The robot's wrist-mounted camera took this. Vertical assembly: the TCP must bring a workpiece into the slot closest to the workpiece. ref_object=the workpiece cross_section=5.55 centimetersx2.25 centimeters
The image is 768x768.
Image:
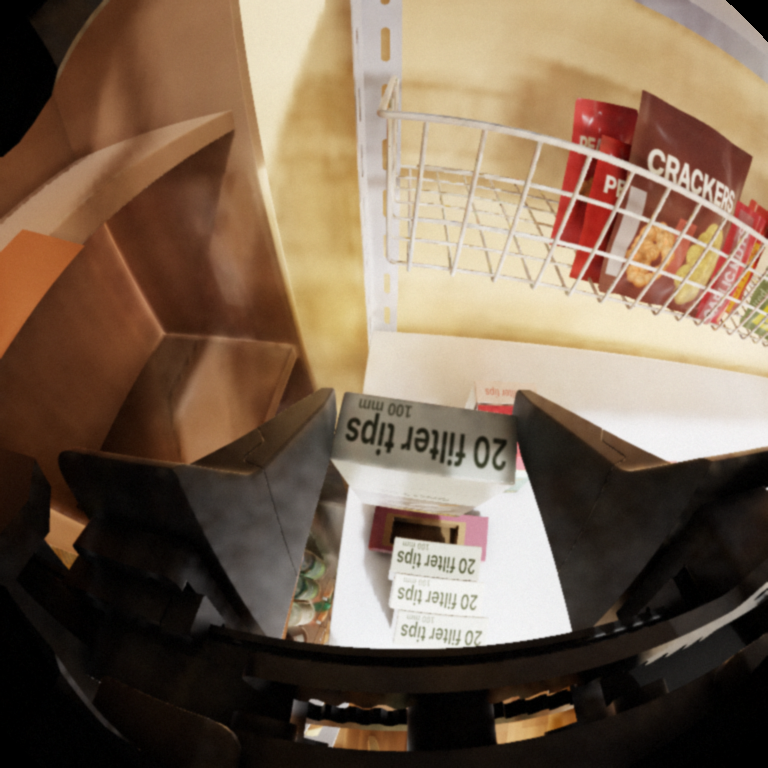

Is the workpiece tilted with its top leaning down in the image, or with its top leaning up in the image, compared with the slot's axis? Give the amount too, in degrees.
down, 8°

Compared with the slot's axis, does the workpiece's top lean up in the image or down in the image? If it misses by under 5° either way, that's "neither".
down

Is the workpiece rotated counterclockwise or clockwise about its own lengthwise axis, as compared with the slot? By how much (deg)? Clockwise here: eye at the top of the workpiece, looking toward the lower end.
clockwise, 1°

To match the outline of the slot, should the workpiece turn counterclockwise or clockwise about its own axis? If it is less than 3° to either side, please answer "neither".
neither

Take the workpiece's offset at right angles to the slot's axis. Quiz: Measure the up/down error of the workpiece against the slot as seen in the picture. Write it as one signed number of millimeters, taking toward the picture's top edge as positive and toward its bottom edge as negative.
+4.7 mm

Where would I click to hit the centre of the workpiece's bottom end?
(412, 491)

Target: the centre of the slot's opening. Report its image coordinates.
(424, 534)

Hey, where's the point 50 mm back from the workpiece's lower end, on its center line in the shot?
(418, 473)

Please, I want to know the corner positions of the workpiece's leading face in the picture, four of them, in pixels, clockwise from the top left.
(368, 465), (463, 479), (458, 517), (360, 503)

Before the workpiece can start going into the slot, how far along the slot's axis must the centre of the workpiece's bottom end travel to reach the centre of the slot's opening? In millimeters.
Unclear when looking along the axis: probably 102 to 134 mm. A side view would settle it.

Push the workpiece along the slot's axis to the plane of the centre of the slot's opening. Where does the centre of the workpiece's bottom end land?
(404, 529)
